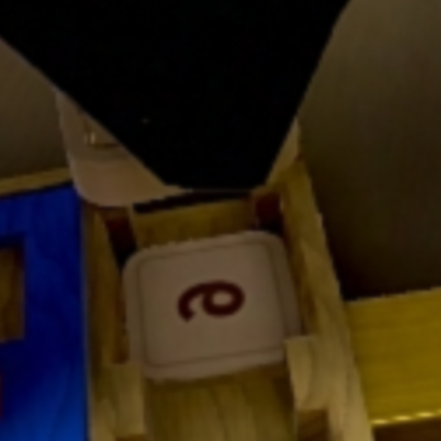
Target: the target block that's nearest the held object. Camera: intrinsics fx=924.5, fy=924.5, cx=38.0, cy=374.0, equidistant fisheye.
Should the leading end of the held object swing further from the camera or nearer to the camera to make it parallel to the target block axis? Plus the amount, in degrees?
0°
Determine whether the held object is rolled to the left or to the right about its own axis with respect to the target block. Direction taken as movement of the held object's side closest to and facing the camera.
right
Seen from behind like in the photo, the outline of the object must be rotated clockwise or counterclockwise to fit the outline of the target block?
clockwise
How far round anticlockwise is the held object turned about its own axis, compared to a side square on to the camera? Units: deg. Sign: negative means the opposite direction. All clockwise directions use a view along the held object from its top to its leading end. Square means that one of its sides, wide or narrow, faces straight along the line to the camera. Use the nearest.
6
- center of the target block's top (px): (209, 301)
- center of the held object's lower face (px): (173, 121)
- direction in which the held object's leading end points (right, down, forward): [0.21, 0.57, 0.80]
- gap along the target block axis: 0.0375 m
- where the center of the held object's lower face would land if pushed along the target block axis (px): (209, 301)
